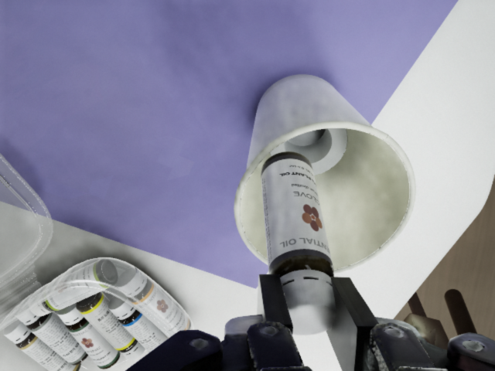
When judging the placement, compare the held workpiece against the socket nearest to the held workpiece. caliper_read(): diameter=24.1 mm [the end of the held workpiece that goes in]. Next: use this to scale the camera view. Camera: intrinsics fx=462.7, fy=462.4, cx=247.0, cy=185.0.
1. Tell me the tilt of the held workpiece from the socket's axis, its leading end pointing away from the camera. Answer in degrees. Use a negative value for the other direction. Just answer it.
-10.9

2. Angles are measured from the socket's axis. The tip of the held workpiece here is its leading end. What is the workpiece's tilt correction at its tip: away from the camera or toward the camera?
The tip needs 10.9° away from the camera.

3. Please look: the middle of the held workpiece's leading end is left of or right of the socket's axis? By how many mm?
14 mm left

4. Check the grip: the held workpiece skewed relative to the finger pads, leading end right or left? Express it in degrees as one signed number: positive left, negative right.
1.1

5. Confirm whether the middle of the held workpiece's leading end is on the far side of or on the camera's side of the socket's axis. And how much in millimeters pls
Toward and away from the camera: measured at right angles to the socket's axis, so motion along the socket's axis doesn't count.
20 mm to the camera's side

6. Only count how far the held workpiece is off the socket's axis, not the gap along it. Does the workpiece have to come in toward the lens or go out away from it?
out

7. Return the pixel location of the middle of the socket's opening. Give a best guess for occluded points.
[308, 143]

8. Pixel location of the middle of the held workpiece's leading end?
[286, 169]

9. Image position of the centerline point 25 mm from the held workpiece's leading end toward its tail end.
[291, 208]

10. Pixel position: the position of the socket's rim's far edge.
[311, 163]

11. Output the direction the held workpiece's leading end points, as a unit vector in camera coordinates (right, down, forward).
[-0.04, -0.69, 0.72]

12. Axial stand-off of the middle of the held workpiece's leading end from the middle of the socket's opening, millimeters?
56 mm

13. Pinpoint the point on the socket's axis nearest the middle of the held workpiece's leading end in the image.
[321, 197]

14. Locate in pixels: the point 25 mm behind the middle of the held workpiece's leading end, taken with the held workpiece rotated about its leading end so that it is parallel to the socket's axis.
[290, 200]

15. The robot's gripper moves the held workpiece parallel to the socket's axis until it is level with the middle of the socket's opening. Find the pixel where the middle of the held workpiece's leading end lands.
[278, 118]

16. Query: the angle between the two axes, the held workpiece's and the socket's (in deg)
10.9
